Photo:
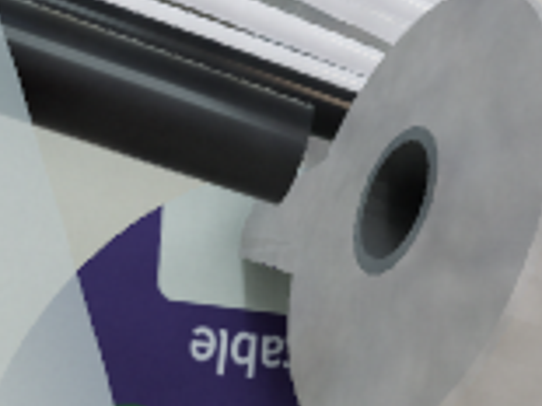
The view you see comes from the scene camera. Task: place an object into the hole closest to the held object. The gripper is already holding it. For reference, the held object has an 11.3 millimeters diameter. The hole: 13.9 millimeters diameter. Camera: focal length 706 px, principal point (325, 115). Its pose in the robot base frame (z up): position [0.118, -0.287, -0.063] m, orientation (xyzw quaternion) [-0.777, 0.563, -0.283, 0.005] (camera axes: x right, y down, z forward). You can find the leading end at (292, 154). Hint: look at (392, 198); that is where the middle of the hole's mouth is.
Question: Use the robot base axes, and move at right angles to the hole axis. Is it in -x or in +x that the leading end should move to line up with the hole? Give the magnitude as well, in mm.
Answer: 1 mm -x

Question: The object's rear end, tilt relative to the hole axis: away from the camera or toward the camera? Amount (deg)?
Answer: 6° away

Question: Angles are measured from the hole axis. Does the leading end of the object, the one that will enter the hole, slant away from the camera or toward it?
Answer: toward

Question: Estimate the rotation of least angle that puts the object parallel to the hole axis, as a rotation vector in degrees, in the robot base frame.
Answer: [6, 0, 0]

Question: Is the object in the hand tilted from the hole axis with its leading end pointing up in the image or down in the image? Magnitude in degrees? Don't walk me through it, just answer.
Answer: 2° up

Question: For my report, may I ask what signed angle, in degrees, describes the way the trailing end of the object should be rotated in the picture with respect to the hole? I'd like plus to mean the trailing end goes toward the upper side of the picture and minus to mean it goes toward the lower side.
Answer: +2°

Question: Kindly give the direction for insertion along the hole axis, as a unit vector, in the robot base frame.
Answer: [0.00, -1.00, 0.00]

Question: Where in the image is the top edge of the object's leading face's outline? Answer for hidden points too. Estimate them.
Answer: (310, 104)

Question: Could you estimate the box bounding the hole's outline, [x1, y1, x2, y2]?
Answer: [360, 140, 428, 259]

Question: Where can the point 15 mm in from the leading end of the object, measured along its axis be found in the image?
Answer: (156, 107)

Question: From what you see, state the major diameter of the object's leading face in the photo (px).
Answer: 106

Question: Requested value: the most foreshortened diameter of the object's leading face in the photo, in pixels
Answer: 20

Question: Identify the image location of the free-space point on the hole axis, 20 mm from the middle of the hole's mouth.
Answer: (227, 134)

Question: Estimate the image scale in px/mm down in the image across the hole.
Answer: 9.0

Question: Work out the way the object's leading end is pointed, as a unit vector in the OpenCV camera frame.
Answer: [0.92, 0.34, 0.21]

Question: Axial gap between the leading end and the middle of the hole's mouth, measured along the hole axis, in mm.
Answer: 13 mm

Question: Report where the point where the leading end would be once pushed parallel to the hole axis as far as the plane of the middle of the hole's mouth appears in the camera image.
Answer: (392, 194)

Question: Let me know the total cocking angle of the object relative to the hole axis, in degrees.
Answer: 6
